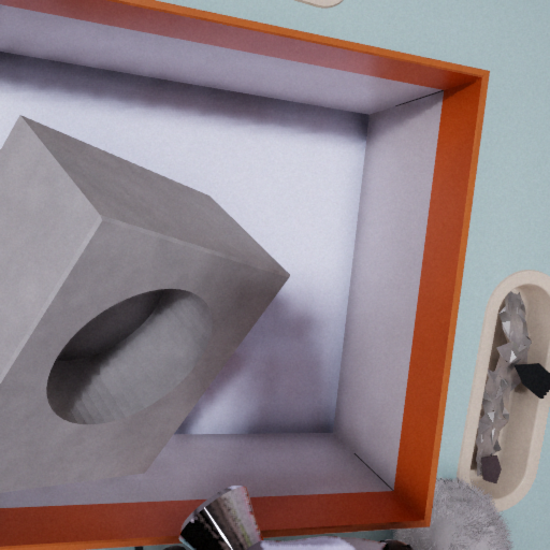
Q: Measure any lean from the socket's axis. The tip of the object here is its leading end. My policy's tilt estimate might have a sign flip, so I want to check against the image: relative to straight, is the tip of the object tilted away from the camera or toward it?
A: The tip is tilted toward the camera.
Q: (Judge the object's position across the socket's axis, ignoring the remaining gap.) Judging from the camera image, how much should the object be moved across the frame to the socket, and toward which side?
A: 3.6 mm toward the right
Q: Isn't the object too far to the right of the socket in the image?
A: No
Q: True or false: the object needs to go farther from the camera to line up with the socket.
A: True
